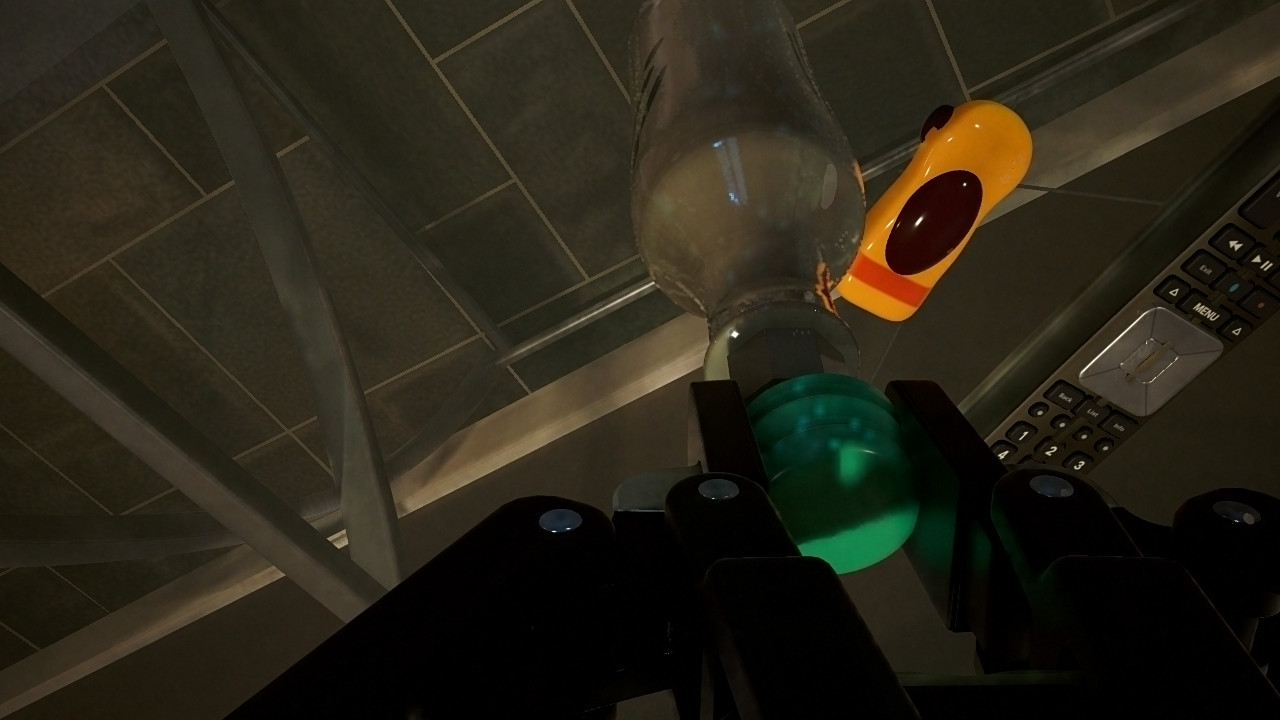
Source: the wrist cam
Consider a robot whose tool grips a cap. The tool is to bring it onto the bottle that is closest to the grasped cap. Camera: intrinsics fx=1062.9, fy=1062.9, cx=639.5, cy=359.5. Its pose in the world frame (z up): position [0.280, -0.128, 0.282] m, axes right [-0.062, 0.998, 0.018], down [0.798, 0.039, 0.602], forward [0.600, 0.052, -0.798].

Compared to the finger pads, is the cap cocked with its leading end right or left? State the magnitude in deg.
Right, 0.7°
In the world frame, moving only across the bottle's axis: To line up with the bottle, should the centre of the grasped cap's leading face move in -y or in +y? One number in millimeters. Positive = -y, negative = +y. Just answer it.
2
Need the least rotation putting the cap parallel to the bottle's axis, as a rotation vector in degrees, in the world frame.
[0, 1, 0]
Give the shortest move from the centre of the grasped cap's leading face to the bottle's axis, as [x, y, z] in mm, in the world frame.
[2.6, -2.1, 0.0]
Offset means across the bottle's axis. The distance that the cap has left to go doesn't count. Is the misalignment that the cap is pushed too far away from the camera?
No
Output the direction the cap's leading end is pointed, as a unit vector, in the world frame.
[0.02, 0.00, -1.00]
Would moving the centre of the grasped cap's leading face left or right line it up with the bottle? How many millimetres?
Left, 3 mm
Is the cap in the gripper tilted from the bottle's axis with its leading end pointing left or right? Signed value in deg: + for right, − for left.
-0.3
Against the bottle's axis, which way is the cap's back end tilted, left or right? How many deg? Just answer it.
Right, 0.3°
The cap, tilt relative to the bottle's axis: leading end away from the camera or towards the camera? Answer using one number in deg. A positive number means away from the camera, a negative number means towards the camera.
1.3
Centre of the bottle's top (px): (793, 427)
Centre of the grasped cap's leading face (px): (814, 439)
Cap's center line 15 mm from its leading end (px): (830, 507)
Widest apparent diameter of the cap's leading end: 172 px
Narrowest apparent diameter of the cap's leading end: 128 px
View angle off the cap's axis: 41.1°
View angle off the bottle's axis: 41.5°
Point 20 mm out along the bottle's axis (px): (812, 518)
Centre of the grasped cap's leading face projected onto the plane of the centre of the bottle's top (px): (809, 415)
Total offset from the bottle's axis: 3 mm
